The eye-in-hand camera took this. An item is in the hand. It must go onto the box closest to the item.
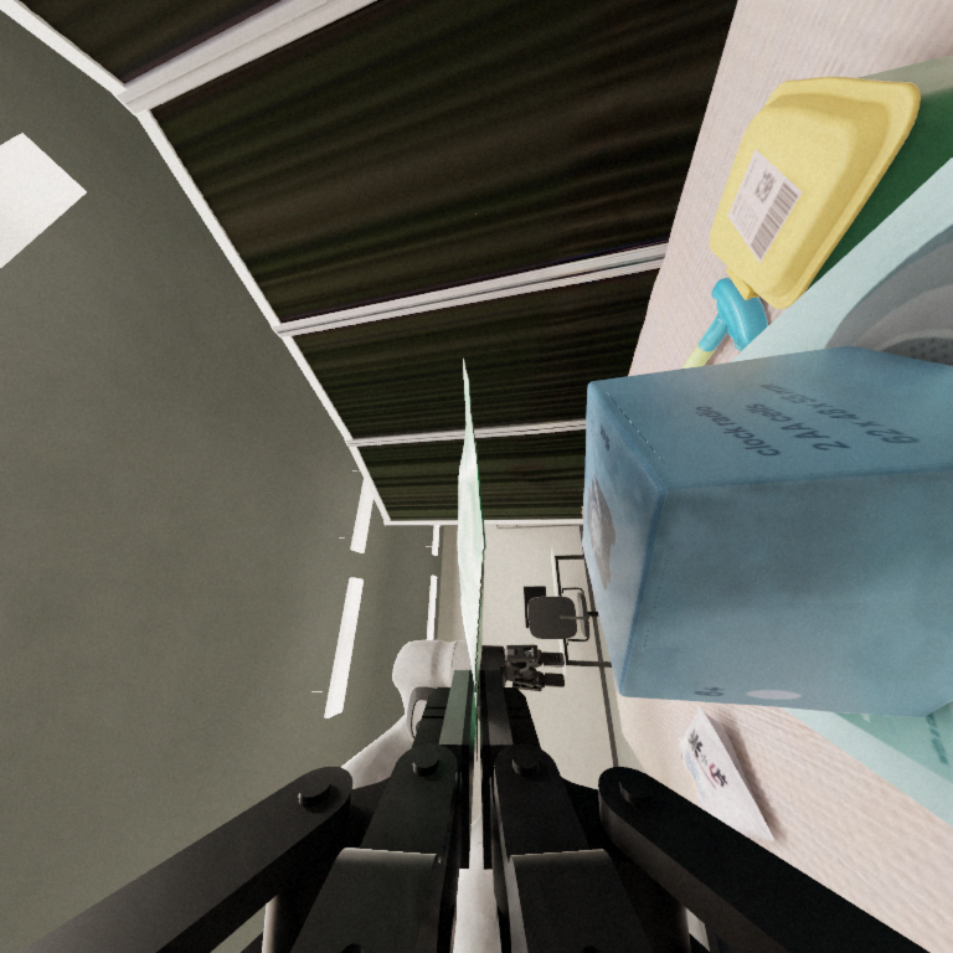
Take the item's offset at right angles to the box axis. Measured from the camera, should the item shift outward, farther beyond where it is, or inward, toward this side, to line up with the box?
Outward
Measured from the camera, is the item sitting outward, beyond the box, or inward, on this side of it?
Inward
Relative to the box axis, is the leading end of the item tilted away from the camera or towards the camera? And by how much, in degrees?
away, 14 degrees
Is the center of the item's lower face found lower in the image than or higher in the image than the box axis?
lower
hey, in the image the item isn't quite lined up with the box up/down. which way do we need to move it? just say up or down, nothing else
up
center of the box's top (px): (601, 531)
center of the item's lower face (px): (479, 545)
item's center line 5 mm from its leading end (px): (465, 546)
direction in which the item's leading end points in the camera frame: [1.00, -0.02, 0.04]
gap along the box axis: 42 mm
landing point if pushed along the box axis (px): (607, 541)
